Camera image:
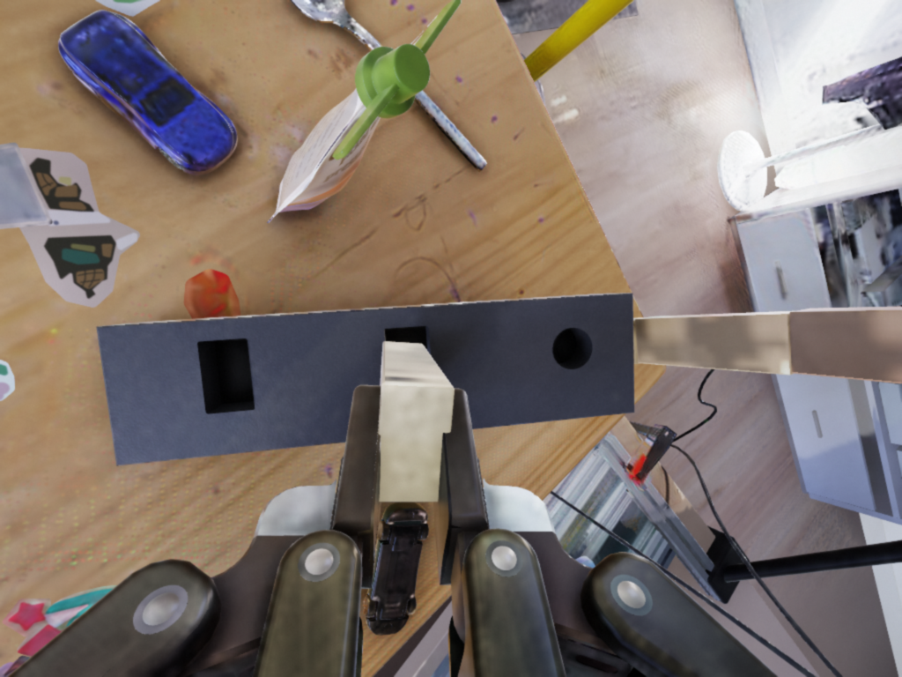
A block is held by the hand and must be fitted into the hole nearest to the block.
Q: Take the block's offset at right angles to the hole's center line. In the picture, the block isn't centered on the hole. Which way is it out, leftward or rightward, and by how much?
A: Leftward, 3.6 mm
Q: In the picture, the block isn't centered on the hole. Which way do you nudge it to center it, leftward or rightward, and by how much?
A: Rightward, 3.6 mm
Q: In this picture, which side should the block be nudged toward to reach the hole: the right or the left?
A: It should be nudged toward the right.
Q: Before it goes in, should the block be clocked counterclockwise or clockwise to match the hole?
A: counterclockwise
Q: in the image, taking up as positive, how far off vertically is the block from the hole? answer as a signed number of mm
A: -3.3 mm
